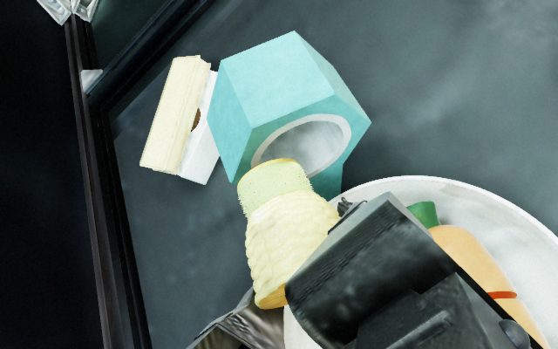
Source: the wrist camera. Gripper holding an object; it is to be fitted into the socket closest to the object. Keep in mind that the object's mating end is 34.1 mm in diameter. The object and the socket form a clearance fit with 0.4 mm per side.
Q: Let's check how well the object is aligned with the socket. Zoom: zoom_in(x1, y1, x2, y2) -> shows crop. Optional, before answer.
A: zoom_in(100, 19, 430, 349)
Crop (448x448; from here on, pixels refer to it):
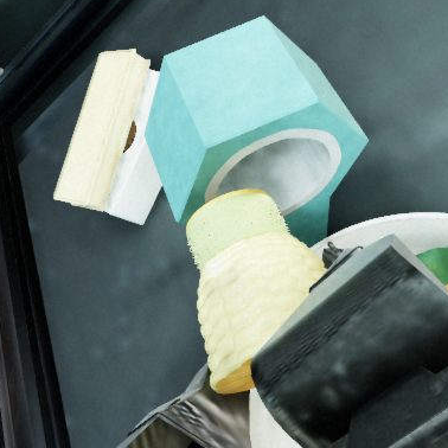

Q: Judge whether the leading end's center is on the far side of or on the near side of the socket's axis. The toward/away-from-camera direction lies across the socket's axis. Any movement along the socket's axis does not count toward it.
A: Near side

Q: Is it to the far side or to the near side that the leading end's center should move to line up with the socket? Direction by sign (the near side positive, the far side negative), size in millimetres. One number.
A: -4.5

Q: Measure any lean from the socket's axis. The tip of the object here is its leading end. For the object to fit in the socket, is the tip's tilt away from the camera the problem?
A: No

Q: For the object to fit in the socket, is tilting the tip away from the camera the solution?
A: Yes

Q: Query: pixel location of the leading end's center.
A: (229, 216)

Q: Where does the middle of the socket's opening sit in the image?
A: (274, 181)

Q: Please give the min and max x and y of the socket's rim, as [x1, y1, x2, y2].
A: [216, 137, 330, 219]

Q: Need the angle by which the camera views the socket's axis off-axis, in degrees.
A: 58

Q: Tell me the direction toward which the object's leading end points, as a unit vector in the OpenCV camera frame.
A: [-0.37, -0.80, 0.47]

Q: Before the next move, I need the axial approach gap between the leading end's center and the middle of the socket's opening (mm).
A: 6.5

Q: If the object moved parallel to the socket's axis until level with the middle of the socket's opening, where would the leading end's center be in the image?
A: (220, 198)
